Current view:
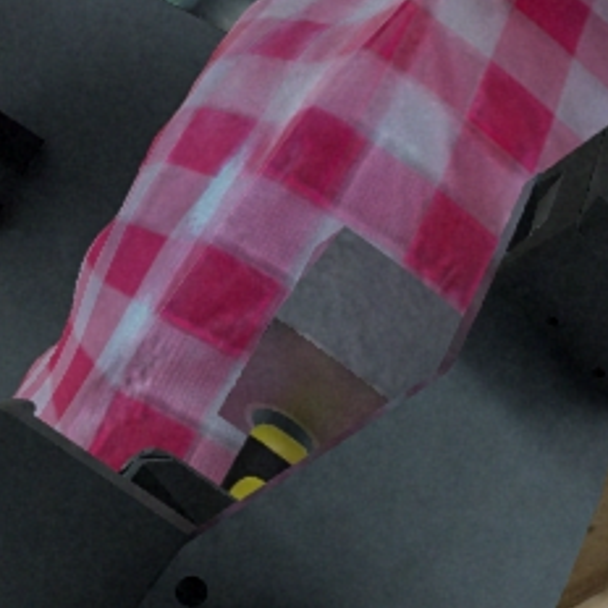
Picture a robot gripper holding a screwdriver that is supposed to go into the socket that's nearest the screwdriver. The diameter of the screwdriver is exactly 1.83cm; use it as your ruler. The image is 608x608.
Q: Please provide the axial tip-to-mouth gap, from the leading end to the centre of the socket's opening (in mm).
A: 3
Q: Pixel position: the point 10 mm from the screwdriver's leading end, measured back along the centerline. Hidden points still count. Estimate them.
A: [267, 468]
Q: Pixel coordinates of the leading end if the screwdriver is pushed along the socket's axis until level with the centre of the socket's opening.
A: [294, 429]
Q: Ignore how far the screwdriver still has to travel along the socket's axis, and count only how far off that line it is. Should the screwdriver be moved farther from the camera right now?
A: Yes
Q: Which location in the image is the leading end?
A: [289, 437]
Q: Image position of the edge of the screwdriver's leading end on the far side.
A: [289, 438]
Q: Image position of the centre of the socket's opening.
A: [282, 432]
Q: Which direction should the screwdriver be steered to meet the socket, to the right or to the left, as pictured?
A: It should be steered to the left.
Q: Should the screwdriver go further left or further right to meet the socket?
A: left
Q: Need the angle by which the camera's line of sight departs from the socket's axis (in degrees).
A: 65
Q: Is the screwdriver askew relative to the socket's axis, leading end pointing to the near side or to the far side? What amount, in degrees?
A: 23 degrees to the near side
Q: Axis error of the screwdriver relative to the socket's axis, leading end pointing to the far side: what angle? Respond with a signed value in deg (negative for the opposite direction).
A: -23
